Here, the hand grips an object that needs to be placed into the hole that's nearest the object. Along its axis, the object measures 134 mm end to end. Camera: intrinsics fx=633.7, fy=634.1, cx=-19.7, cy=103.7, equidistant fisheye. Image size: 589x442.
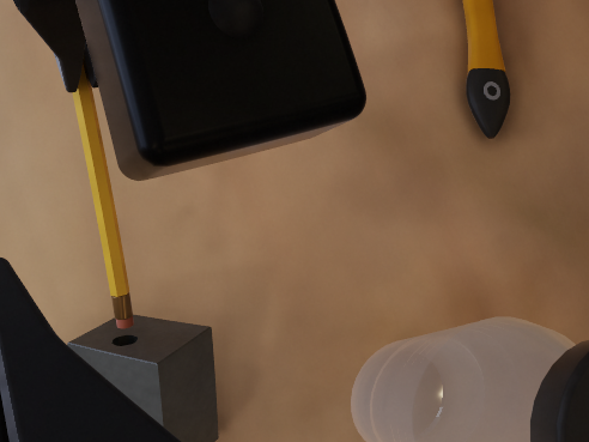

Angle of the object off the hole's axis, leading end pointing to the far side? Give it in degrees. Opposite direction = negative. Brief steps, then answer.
If it were straight, the object would be seen about 68° from end-on
It's seen about 68° from end-on
Its rear end leans 68 - 68 = 0°
Final answer: 0
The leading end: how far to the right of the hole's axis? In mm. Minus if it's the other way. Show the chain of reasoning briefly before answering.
Leading end at [125, 325], hole at [124, 340]
Gap along the axis ≈ 7.1 mm
Pushed straight in, it lands at [127, 341]
Its miss has a component of 2.7 px right
Scale that way ≈ 2.48 px/mm
Offset = 2.7 / 2.48 = 1.1 mm
Final answer: 1.1
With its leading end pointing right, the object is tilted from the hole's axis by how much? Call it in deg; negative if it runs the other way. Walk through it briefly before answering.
Leading end at [125, 325]
50 mm back along its center line: [104, 205]
If it were straight, that would be at [109, 205]
The difference has a component of 4.5 px left
At about 2.61 px/mm, that's 4.5 / 2.61 = 1.7 mm
Its rear end leans asin(1.7 / 50) = 2° that way, so its leading end points right
Final answer: 2
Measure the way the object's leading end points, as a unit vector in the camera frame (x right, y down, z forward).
[0.20, 0.98, -0.01]
